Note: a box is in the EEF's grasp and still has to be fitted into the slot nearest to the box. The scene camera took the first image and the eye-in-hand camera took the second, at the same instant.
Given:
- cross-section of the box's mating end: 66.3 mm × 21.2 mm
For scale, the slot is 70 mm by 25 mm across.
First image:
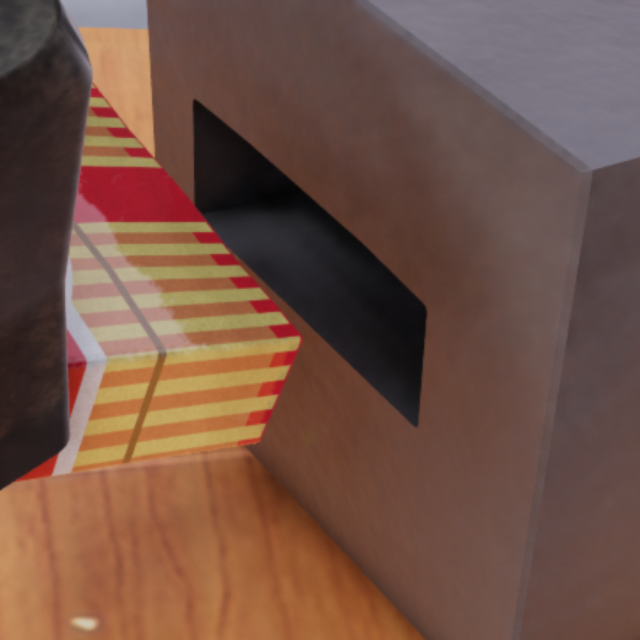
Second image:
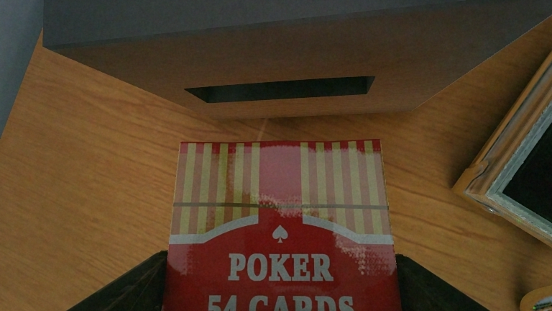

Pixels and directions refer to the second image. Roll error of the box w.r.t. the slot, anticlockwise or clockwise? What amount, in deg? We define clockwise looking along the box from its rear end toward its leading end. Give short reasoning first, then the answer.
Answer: Across its leading end, its midline runs from (188, 149) to (372, 148)
Matched to the slot, that would run from (193, 154) to (376, 143)
So it's rolled about 9° clockwise
So: 9 degrees clockwise
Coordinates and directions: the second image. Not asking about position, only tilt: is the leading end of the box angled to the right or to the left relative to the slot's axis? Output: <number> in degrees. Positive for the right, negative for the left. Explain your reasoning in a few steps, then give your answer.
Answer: Leading end at (279, 149)
30 mm back along its center line: (279, 236)
If it were straight, that would be at (280, 234)
The difference has a component of 0.8 px to the left
At about 2.96 px/mm, that's 0.8 / 2.96 = 0.3 mm
Its rear end leans asin(0.3 / 30) = 1° that way, so its leading end points to the right
So: +1
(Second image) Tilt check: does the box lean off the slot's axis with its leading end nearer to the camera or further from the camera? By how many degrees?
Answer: 15 degrees further
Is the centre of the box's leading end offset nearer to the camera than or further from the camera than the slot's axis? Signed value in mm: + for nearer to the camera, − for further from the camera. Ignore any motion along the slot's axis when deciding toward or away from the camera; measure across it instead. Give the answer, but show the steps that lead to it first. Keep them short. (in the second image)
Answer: The second image: leading end at (279, 149), slot at (278, 91)
The first image: leading end at (170, 248), slot at (300, 254)
Let g be the gap along the axis, d the offset away from the second image's camera, and s the offset to the right in the second image
s ≈ 0.2 mm
In the second image it looks 20.0 mm out along the axis: 0.96 g + 0.27 d = 20.0
In the first image it looks -6.0 mm across the axis (down is positive): 0.67 d + 0.74 s = -6.0
Solving: g = 23.4 mm, d = -9.2 mm
So: +9.2
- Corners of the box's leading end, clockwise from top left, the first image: (83, 63), (308, 336), (262, 443), (52, 172)
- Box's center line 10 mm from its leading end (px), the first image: (108, 250)
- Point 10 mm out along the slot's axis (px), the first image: (245, 269)
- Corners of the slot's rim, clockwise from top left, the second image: (180, 88), (377, 74), (366, 94), (208, 103)
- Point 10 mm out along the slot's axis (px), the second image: (278, 116)
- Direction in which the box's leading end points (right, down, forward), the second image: [0.00, -0.95, 0.30]
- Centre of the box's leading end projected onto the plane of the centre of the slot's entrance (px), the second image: (278, 84)
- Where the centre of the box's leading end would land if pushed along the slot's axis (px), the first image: (307, 212)
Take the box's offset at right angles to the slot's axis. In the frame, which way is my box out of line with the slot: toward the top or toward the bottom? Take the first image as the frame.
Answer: top
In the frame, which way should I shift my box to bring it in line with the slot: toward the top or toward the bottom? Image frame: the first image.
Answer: bottom
